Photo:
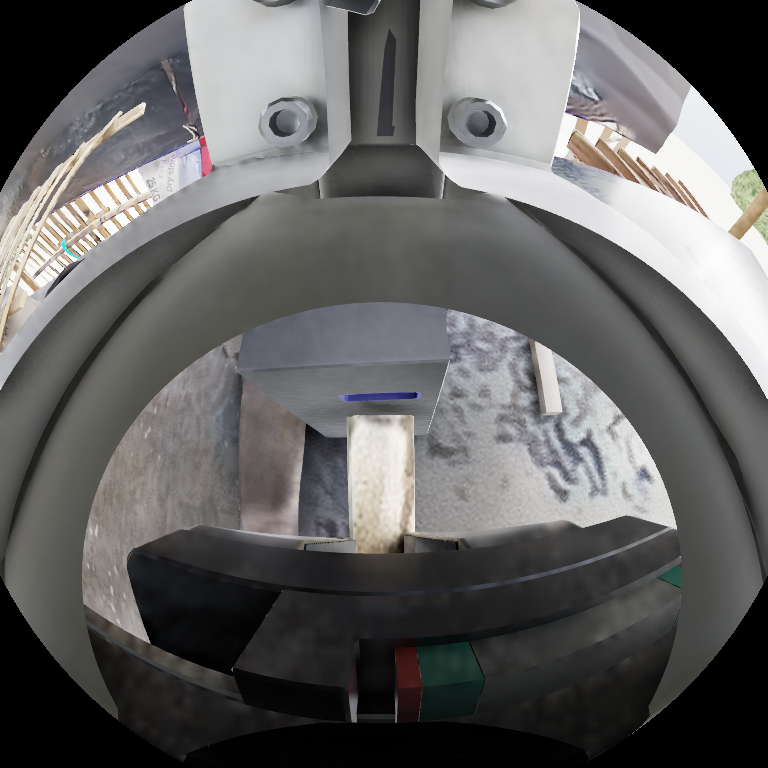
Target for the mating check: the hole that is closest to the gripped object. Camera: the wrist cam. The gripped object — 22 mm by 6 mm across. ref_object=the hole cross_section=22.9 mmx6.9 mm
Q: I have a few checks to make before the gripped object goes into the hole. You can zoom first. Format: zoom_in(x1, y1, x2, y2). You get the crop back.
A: zoom_in(220, 350, 480, 610)
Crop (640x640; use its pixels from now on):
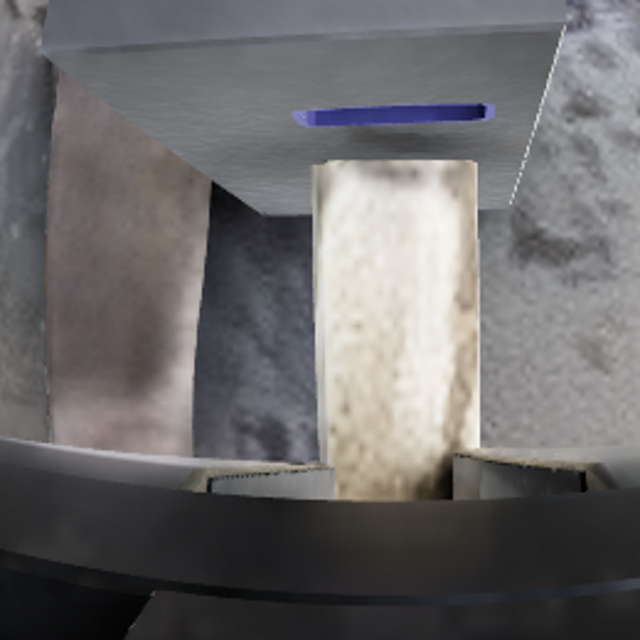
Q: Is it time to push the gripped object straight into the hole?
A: No. Swing the gripped object's back end 13° closer to the camera, pivoting on its leading end. Twist it 23° counterclockwise, as seen from its back end. Shift the gripped object 8 mm closer to the camera. Then push it straight in.
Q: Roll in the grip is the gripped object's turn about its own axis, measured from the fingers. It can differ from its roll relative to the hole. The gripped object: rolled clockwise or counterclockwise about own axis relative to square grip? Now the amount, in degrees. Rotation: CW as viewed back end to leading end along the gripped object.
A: clockwise, 18°
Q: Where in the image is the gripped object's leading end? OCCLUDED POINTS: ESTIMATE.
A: (395, 161)
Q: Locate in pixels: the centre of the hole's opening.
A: (393, 115)
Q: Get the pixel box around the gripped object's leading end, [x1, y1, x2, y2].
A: [313, 160, 474, 162]
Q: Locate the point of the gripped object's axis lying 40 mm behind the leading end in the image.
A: (401, 448)
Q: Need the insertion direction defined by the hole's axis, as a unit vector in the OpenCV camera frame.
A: [-0.02, -0.94, 0.35]
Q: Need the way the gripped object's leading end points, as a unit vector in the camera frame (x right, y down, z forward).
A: [-0.02, -0.99, 0.14]
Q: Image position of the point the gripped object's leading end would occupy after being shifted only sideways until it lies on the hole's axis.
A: (393, 144)
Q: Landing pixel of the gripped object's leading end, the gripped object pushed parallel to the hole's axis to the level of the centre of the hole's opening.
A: (395, 134)
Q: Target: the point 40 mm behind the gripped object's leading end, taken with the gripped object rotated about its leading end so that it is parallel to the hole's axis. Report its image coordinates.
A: (400, 465)
